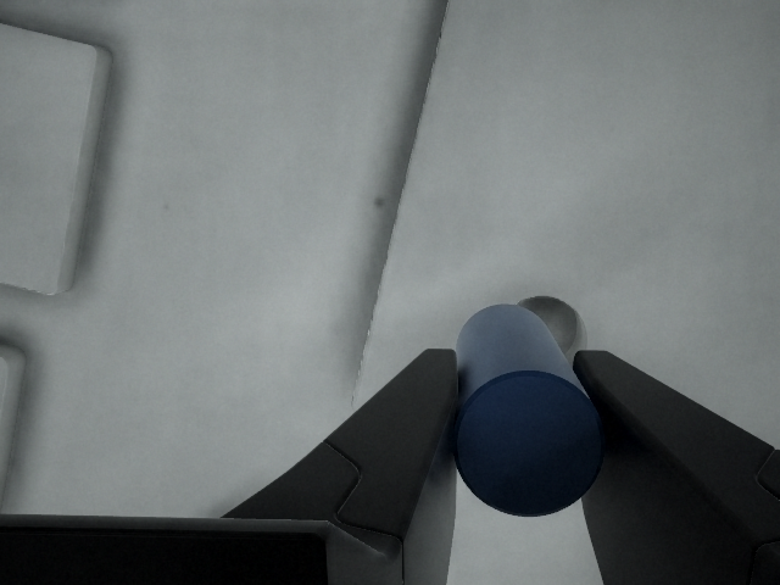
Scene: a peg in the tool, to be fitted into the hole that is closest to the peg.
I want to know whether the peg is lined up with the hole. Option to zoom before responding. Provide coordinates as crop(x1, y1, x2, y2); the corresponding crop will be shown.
crop(350, 200, 710, 560)
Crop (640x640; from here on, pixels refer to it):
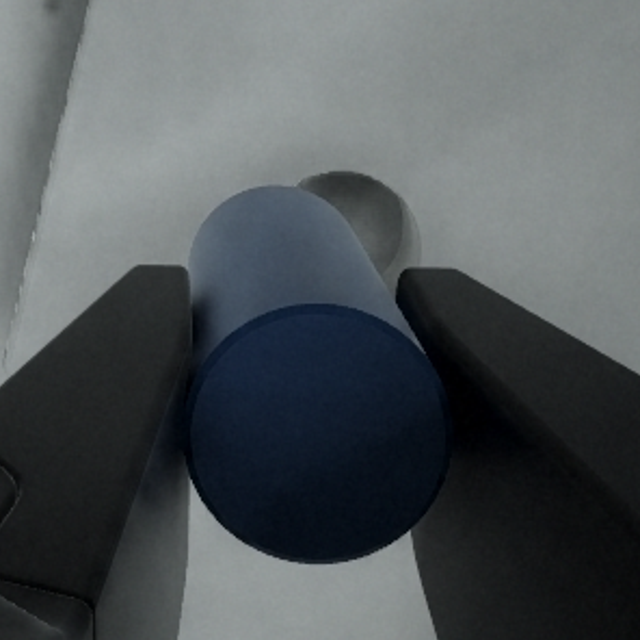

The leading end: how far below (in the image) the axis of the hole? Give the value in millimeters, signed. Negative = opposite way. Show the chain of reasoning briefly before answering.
Leading end at (274, 270), hole at (339, 250)
Gap along the axis ≈ 21.6 mm
Pushed straight in, it lands at (265, 225)
Its miss has a component of 23.3 px up in the image
Scale that way ≈ 9.26 px/mm
Offset = 23.3 / 9.26 = 2.5 mm
Final answer: -2.5

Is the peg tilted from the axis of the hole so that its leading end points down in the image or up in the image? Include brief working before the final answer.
Leading end at (274, 270)
30 mm back along its center line: (295, 352)
If it were straight, that would be at (294, 363)
The difference has a component of 11.2 px up in the image
At about 13.43 px/mm, that's 11.2 / 13.43 = 0.8 mm
Its back end leans asin(0.8 / 30) = 2° that way, so its leading end points down in the image
Final answer: Down
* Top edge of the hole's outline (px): (341, 171)
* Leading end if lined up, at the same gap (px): (360, 299)
